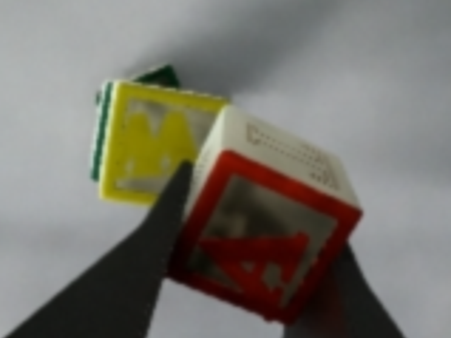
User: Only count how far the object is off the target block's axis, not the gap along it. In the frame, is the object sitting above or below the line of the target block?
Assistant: Below
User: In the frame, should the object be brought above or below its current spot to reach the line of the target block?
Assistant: Above
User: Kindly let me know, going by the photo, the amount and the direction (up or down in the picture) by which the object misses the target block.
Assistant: Down, 7.0 mm
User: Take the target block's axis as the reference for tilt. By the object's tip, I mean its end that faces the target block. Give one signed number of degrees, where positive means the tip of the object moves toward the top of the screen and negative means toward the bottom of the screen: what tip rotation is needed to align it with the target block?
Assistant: -12
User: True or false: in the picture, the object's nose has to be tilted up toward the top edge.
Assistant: False
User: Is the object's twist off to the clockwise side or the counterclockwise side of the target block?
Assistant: clockwise
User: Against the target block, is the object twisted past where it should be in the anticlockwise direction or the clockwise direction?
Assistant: clockwise
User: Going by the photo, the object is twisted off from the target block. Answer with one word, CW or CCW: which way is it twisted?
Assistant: CW
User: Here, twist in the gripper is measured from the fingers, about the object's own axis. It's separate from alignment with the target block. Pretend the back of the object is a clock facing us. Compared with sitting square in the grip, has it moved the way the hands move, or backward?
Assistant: It has moved the way the hands move, 9°.
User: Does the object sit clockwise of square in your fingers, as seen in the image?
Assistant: Yes
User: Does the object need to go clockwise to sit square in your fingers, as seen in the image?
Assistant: No
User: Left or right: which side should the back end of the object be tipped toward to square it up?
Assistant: Right
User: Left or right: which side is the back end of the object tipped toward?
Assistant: Left
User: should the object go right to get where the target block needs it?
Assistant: no
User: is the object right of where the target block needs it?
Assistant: yes
